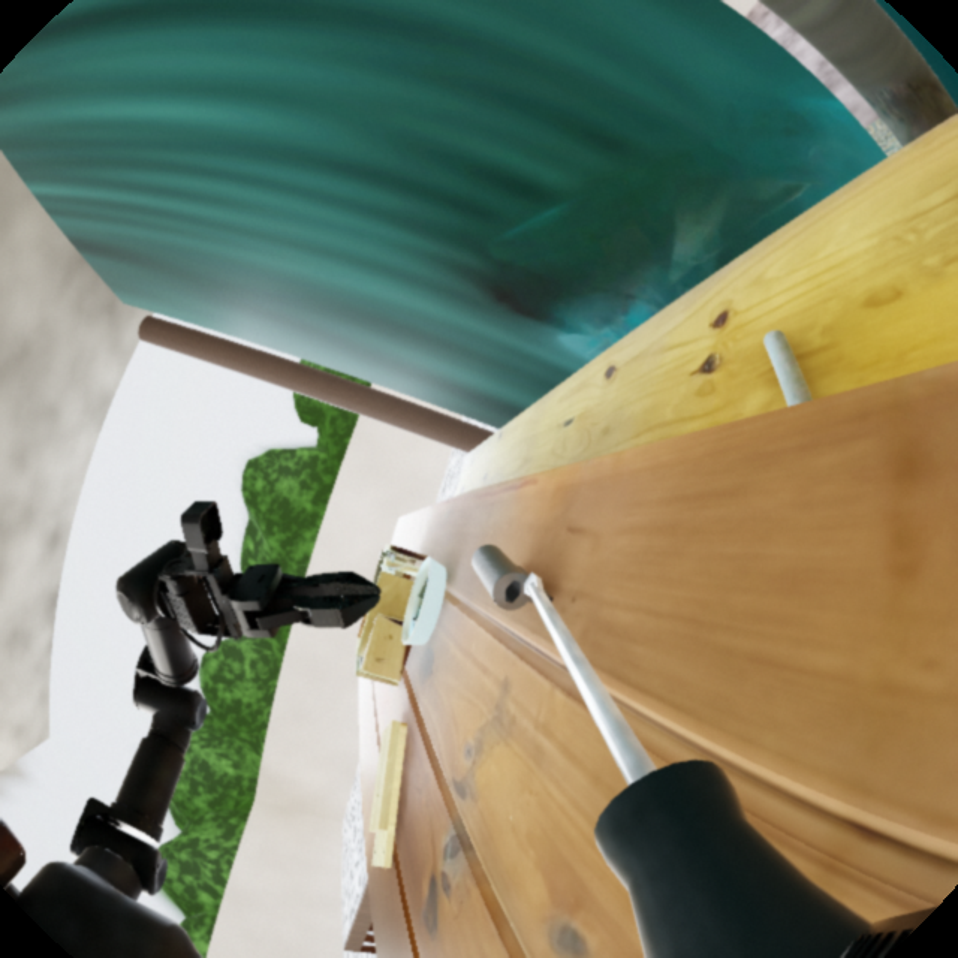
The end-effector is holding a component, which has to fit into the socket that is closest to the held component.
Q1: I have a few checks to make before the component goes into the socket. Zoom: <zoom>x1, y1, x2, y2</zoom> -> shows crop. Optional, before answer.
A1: <zoom>440, 500, 590, 650</zoom>
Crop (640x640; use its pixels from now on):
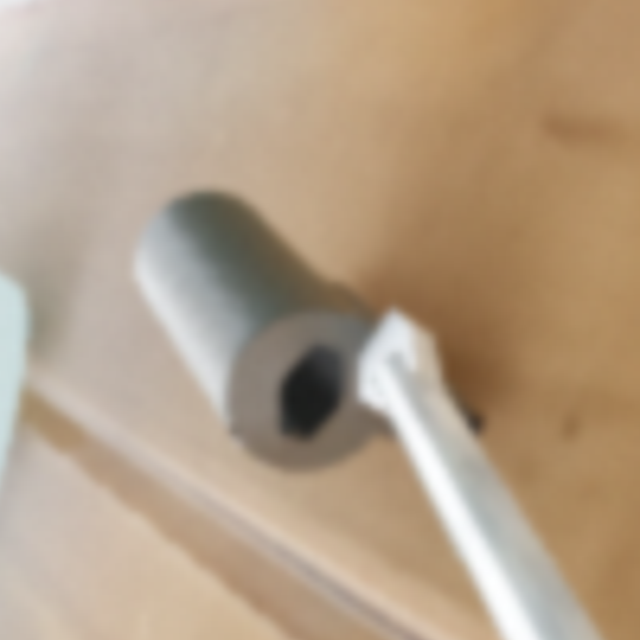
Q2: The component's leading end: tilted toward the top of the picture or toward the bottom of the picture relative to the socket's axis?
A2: Down
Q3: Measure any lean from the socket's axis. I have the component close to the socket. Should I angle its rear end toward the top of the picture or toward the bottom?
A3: Bottom
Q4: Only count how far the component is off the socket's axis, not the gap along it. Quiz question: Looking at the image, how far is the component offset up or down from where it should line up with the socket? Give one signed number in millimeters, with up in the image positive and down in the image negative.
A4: +6.1 mm
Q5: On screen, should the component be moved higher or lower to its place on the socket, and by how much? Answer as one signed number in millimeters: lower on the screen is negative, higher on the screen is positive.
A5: -6.1 mm
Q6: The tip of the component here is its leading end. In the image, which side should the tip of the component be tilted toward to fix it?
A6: Left
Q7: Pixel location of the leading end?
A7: (378, 337)
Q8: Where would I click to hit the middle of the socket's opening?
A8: (311, 393)
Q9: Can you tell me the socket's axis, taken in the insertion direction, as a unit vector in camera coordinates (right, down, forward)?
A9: [-0.19, -0.09, 0.98]
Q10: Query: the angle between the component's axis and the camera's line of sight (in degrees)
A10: 18°
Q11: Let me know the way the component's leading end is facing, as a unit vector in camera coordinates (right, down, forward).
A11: [-0.04, -0.04, 1.00]
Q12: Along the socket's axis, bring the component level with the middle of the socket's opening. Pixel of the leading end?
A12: (378, 336)
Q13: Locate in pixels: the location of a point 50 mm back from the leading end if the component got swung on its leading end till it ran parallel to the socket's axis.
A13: (550, 511)
